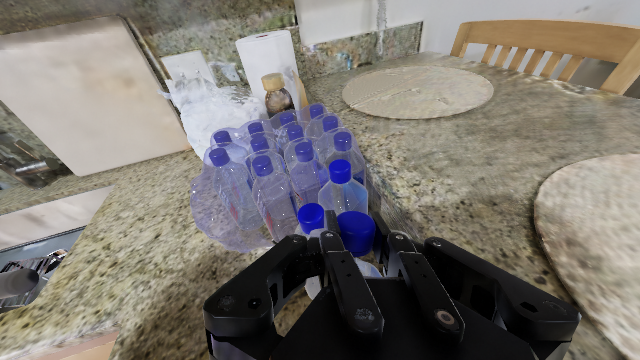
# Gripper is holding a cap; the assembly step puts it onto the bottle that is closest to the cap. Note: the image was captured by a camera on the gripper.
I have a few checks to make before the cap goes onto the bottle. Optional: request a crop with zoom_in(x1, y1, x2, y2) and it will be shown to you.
zoom_in(310, 200, 420, 310)
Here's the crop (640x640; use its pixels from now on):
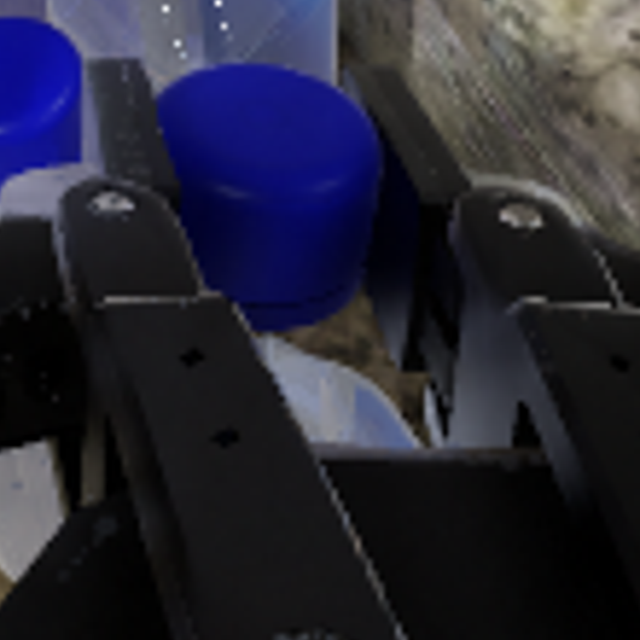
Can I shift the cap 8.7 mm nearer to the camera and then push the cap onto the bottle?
No. Swing the cap's tail end 8° to the left and 18° nearer to the camera, pivoting on its leading end. Then make that move, and push it straight on.
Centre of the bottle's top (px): (262, 415)
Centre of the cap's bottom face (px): (247, 248)
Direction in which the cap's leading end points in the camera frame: [-0.03, 0.91, 0.41]
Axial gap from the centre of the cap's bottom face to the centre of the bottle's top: 27.9 mm
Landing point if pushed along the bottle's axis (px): (254, 355)
